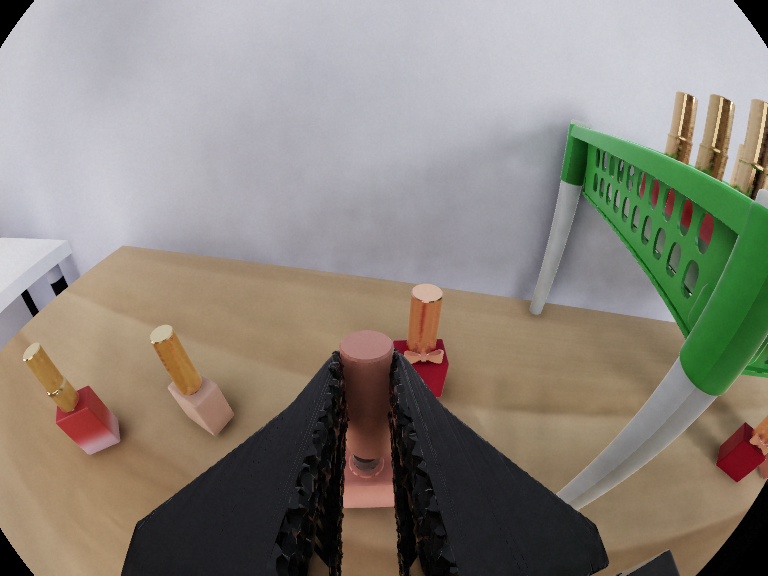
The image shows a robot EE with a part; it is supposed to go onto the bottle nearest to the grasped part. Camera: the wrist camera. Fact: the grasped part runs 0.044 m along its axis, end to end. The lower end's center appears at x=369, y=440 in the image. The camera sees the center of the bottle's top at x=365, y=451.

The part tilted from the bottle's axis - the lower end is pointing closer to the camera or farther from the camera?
Closer
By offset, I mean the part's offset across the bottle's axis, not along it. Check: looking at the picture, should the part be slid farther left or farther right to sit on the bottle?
Farther left
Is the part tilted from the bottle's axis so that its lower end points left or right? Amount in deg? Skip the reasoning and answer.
Left, 0.7°
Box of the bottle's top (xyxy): [352, 440, 378, 463]
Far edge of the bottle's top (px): x=364, y=440
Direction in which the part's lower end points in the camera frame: [0.00, 0.91, 0.42]
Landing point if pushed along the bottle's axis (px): x=370, y=452
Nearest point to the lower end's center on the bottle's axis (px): x=364, y=439
